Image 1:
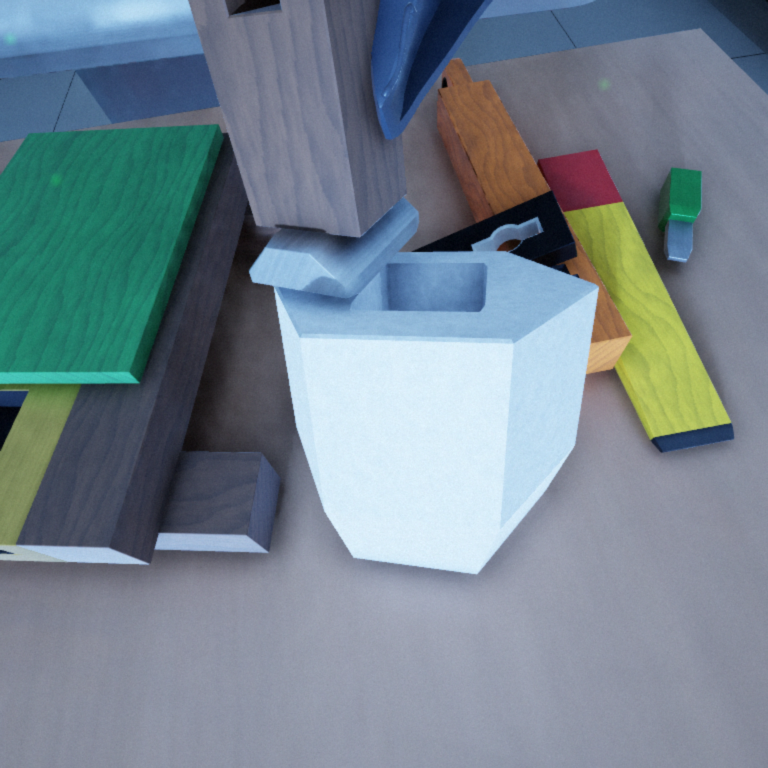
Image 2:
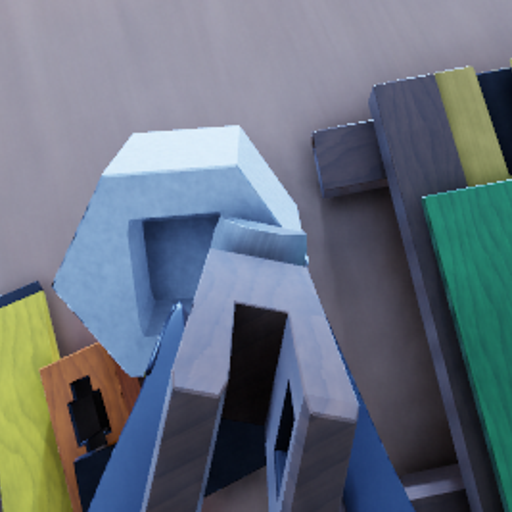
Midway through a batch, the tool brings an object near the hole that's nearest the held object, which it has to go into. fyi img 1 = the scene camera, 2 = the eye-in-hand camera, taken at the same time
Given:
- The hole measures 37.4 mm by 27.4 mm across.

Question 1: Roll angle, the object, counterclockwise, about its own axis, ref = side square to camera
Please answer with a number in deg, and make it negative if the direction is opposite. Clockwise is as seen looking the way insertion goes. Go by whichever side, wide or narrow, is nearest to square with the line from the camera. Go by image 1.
-35
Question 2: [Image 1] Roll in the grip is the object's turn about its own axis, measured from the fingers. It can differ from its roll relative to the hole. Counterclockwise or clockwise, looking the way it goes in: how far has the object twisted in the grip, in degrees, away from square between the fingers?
clockwise, 13 degrees
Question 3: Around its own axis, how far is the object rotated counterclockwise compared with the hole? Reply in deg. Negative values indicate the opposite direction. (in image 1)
-16
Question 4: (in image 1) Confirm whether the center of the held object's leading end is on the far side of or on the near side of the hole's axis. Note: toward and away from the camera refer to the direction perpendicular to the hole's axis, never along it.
Far side
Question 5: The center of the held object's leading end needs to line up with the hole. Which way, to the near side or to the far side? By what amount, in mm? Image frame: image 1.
Near side, 5.7 mm
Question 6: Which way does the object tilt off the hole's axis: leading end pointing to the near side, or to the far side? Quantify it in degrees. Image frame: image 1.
Far side, 14°
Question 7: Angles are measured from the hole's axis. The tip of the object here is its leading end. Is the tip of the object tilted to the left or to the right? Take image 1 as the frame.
The tip is tilted to the right.
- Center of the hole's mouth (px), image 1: (425, 283)
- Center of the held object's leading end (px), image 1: (341, 254)
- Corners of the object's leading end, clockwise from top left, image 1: (249, 285), (333, 217), (423, 226), (351, 303)
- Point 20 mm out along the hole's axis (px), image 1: (423, 189)
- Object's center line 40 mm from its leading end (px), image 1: (301, 48)
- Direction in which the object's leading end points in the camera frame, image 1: [0.12, 0.74, 0.66]
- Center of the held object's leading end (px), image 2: (250, 286)
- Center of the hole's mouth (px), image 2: (181, 275)
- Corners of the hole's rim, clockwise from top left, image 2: (125, 219), (223, 211), (233, 328), (141, 337)
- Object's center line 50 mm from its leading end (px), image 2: (249, 372)
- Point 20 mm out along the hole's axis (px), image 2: (171, 318)
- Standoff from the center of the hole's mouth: 6.5 mm
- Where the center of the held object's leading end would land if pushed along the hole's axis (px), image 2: (250, 274)
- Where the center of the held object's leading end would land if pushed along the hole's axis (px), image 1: (343, 281)
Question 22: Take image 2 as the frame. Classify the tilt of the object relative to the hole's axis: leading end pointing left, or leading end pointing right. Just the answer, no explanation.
Right
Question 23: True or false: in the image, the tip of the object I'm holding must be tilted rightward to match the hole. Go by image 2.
False
